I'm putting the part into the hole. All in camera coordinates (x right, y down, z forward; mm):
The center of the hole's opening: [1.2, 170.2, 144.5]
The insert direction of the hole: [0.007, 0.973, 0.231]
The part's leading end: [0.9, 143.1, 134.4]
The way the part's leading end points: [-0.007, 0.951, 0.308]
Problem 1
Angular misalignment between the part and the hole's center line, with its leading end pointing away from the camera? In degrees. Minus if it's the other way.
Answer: 5
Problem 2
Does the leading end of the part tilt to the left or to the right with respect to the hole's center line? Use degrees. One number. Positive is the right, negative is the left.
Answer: -1
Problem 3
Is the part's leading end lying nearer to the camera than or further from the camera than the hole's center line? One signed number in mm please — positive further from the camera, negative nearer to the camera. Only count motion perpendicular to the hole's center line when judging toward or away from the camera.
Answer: -3.6
